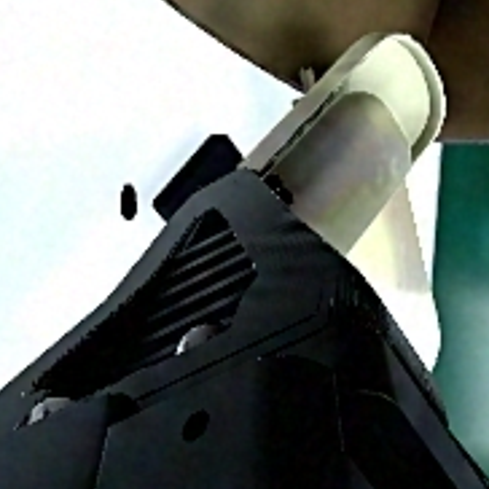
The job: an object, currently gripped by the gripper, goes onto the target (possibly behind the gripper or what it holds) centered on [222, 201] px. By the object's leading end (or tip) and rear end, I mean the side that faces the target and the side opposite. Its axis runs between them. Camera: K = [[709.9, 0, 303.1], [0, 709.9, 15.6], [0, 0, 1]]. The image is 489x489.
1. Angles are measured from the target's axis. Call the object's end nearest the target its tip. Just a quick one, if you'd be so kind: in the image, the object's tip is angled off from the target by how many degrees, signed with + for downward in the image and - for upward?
-5.5°
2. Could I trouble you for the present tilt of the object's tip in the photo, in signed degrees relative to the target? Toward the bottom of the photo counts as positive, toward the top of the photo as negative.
-5.5°
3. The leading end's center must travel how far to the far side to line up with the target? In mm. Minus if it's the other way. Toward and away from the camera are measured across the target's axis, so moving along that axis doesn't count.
5.1
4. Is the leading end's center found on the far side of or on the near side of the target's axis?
Near side
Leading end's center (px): (283, 208)
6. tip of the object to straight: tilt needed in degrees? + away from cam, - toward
-4.8°
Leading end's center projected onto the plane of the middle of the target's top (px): (208, 197)
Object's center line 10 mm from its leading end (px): (310, 216)
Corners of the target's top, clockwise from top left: (227, 131), (275, 197), (217, 274), (162, 207)
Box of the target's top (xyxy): [162, 131, 275, 274]
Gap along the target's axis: 30.0 mm
